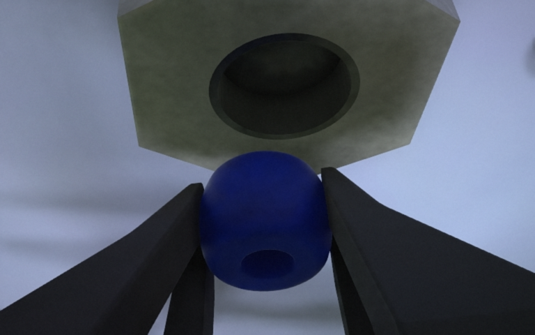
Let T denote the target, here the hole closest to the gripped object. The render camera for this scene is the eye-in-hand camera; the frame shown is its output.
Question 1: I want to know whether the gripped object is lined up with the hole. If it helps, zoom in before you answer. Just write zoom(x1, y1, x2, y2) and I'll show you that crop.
zoom(140, 0, 470, 330)
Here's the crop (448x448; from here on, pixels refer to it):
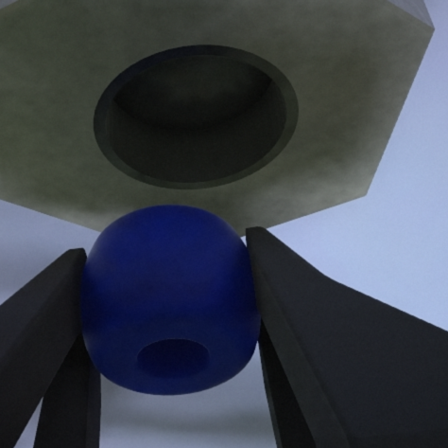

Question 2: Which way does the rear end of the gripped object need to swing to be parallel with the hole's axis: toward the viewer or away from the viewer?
away

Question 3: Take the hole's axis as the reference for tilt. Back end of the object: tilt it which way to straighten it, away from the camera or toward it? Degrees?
Away from the camera, 5°

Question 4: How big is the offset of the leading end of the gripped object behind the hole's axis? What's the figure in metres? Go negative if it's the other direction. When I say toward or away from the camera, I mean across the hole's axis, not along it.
0.0125

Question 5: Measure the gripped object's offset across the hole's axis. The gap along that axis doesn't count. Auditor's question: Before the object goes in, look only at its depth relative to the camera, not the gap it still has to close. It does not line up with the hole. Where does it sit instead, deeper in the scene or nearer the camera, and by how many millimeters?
Deeper in the scene, 12.5 mm

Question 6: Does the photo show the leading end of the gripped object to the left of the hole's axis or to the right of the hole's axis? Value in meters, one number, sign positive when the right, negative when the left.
-0.0067
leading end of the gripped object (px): (167,249)
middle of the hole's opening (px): (196,124)
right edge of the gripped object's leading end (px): (241,243)
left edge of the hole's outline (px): (105,133)
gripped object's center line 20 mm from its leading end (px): (172,352)
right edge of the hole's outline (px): (286,115)
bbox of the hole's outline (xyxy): [105, 55, 286, 182]
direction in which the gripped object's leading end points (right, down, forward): [-0.05, -0.75, 0.65]
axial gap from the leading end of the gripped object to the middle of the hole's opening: 0.0157 m
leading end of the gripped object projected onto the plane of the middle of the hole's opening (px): (161,176)
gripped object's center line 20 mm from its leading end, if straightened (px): (175,358)
